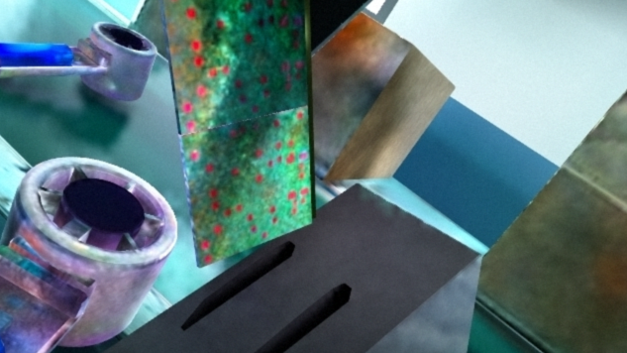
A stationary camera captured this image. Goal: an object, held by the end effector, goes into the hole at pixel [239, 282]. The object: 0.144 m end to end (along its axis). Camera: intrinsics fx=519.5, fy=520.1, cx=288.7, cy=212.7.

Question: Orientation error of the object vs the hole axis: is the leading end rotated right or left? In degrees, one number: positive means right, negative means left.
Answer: -9
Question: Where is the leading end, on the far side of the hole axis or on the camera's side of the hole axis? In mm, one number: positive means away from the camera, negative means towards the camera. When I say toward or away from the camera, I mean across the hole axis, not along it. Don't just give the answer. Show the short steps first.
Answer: Leading end at x=260, y=239, hole at x=239, y=282
Gap along the axis ≈ 11.4 mm
Pushed straight in, it lands at x=268, y=272
Its miss has a component of 1.1 px away from the camera
Scale that way ≈ 3.05 px/mm
Offset = 1.1 / 3.05 = 0.4 mm
=> 0.4
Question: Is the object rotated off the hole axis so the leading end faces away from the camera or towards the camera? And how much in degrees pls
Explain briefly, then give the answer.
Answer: If it were straight, the object would be seen about 47° from end-on
It's seen about 63° from end-on
Its tail end leans 63 - 47 = 16° away from the camera, so its leading end points towards the camera
=> 16° towards
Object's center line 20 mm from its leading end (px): x=253, y=155
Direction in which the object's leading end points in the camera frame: [0.05, 0.91, 0.41]
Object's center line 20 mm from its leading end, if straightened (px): x=243, y=169
